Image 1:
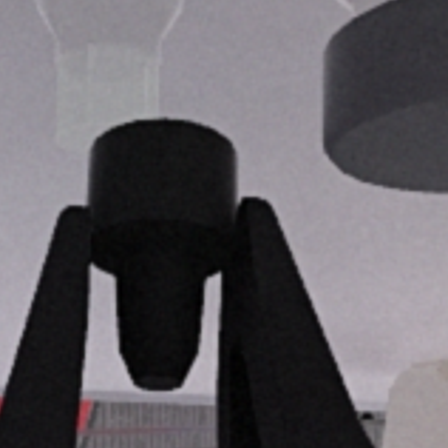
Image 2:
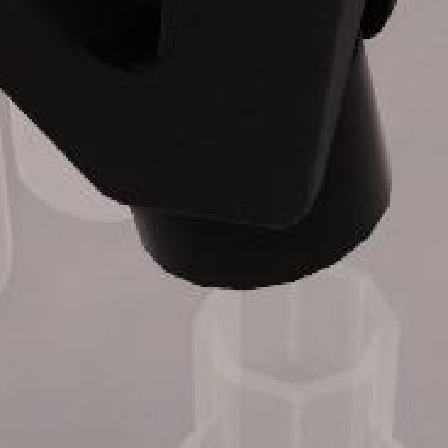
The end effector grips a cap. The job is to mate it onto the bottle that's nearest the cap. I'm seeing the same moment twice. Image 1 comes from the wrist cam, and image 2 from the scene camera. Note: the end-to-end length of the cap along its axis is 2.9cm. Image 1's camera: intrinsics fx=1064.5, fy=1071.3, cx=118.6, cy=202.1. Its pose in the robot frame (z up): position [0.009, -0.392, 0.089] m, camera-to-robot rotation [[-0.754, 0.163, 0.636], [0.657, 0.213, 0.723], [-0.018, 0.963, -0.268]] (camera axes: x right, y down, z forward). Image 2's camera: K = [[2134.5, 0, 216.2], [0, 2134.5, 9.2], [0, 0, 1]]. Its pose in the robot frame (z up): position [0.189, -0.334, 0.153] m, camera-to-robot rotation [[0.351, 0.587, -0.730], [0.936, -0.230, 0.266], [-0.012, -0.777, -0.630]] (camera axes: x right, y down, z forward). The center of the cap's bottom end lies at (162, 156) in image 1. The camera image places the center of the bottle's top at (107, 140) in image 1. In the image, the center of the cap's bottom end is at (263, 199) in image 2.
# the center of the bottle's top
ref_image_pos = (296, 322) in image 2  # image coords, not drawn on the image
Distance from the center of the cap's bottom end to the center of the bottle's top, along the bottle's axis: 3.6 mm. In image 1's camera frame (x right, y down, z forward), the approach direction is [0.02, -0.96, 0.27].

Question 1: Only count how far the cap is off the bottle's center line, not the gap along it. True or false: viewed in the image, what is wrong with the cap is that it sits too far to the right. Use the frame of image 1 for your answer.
True
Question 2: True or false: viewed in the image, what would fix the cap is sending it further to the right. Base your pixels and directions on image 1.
False
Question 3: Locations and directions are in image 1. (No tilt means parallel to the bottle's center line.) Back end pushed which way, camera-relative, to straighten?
Away from the camera.
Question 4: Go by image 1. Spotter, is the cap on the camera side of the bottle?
Yes
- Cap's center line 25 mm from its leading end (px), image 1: (161, 349)
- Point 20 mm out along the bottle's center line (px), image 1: (103, 293)
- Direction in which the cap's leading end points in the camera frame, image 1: [0.02, -0.89, 0.46]
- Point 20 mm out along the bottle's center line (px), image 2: (300, 102)
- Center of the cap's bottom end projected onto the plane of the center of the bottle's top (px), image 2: (263, 235)
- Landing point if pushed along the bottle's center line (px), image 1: (162, 128)
